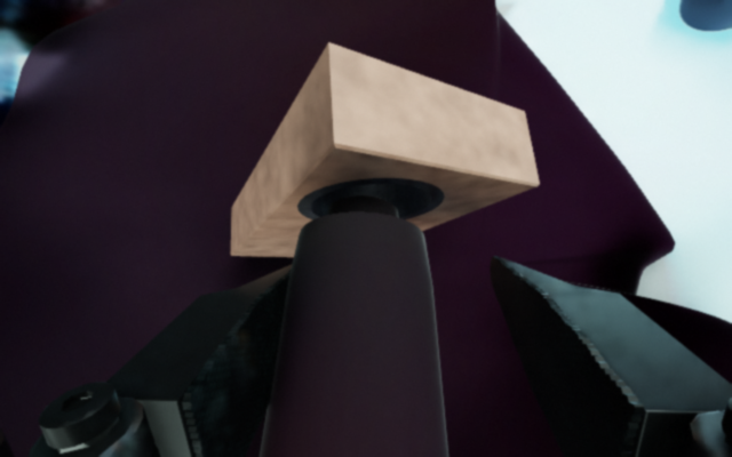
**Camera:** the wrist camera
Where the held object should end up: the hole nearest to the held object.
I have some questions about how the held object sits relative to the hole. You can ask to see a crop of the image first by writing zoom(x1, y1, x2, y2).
zoom(180, 10, 610, 440)
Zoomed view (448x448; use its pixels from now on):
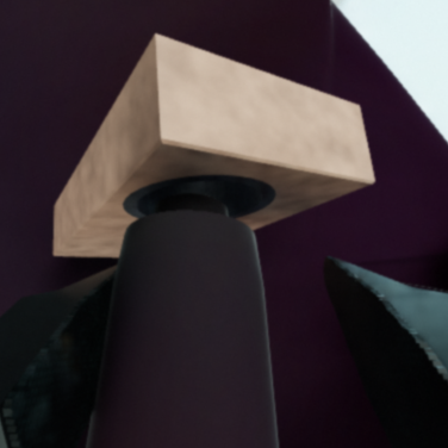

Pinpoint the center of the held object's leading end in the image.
[191, 209]

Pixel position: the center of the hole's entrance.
[199, 204]

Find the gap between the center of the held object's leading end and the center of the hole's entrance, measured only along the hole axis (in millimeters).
3.0 mm

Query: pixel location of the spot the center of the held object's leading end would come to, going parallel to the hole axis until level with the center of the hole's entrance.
[190, 198]

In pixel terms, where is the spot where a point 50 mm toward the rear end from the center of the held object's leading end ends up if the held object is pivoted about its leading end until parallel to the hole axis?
[206, 422]

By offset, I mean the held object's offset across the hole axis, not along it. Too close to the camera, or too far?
Too close.

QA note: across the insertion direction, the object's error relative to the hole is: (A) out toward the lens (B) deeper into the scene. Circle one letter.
A

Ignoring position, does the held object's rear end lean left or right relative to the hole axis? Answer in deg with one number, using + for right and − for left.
-5

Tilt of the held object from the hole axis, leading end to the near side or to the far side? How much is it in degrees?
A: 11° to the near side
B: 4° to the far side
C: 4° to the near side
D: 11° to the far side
D
